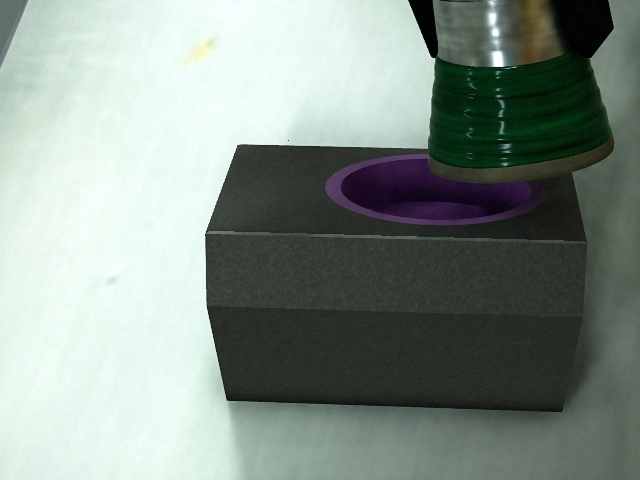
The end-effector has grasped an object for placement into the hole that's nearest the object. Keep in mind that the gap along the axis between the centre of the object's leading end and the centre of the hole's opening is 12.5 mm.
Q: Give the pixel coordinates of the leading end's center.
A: (521, 156)

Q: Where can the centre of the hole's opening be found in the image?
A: (435, 187)

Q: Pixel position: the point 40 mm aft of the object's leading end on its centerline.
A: (507, 30)

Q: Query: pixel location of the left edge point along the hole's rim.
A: (340, 184)

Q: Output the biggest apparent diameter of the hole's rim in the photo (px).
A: 190 px

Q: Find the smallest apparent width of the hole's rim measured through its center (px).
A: 61 px

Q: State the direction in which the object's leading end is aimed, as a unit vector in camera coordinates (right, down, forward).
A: [0.14, 0.94, 0.30]

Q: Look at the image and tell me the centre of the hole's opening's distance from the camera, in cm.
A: 56.2 cm

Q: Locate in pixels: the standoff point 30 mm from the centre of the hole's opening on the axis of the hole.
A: (438, 95)

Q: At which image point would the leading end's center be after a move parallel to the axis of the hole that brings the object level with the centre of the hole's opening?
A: (519, 194)

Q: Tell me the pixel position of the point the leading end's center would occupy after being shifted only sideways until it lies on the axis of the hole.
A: (436, 149)

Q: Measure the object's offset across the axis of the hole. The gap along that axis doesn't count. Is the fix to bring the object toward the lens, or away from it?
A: Away from the lens, 4 mm.

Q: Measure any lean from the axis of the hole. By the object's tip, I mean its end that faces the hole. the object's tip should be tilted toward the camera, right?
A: no

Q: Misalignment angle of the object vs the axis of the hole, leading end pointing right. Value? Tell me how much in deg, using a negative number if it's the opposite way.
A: 8.3

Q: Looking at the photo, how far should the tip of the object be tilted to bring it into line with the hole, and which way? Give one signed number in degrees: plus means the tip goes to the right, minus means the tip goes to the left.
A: -8.3°
